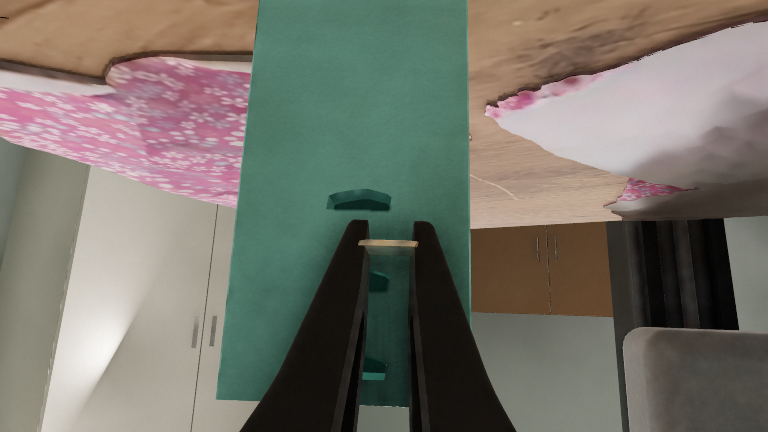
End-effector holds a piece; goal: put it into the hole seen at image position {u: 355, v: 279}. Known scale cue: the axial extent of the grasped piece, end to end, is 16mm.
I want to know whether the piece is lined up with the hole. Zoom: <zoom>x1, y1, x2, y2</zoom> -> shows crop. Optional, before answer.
<zoom>270, 130, 520, 380</zoom>
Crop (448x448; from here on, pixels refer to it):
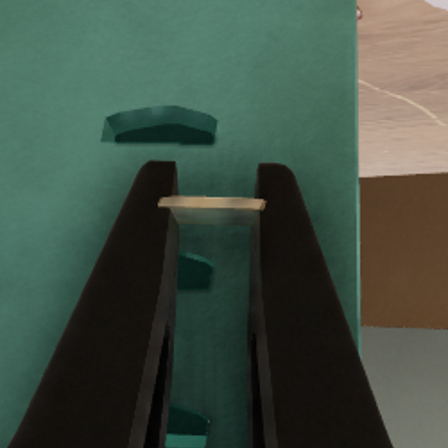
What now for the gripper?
Shift the piece 7.4 mm to the left and 4.6 mm toward the bottom of the picture. Then push it straight in.
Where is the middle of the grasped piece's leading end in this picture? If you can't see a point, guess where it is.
[212, 219]
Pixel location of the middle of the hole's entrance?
[152, 267]
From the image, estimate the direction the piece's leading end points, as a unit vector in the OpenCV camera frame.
[0.02, 0.19, 0.98]
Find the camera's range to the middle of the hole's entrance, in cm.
9.3 cm
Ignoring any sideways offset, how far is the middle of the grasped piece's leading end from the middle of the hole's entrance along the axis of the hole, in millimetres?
Can't tell exactly from nearly end-on: probably 4 to 15 mm. A look from the side would help.
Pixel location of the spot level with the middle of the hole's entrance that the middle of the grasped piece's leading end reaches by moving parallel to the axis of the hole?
[213, 229]
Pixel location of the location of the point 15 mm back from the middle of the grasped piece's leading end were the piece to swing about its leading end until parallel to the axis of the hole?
[210, 199]
